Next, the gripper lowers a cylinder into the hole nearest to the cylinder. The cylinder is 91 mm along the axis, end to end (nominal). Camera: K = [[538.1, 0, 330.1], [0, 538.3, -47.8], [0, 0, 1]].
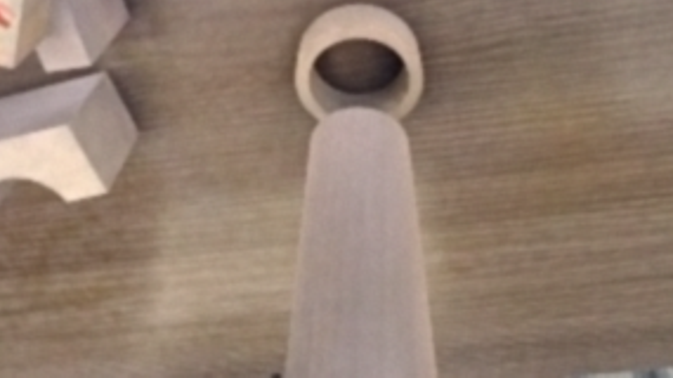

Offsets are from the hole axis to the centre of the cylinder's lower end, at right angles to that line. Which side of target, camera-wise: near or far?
Far.

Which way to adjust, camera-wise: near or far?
Near.
